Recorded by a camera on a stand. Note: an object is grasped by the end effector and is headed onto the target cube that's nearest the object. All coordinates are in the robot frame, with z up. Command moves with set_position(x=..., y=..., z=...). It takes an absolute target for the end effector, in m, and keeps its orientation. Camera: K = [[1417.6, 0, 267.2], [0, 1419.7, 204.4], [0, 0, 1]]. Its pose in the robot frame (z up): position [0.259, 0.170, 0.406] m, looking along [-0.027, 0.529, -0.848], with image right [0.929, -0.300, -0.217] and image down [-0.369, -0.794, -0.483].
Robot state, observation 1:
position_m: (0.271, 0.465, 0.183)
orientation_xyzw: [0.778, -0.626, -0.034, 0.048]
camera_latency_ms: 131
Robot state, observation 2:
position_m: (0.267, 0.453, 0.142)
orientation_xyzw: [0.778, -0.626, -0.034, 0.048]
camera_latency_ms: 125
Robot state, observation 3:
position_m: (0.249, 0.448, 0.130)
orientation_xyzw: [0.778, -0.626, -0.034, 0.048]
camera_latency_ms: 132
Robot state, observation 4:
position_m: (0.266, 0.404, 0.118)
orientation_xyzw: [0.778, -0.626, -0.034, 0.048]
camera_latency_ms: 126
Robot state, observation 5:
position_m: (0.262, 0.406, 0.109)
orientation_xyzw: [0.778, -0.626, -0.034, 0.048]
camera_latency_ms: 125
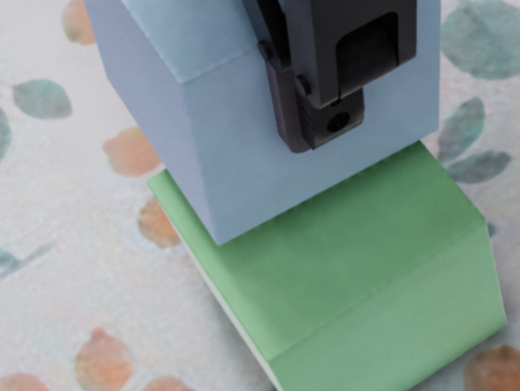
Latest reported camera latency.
125 ms

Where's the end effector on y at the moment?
0.406

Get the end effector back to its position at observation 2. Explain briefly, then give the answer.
Now at (0.262, 0.406, 0.109)
Move by (0.005, 0.047, 0.033)
x: 0.262 + 0.005 = 0.267
y: 0.406 + 0.047 = 0.453
z: 0.109 + 0.033 = 0.142
Answer: set_position(x=0.267, y=0.453, z=0.142)
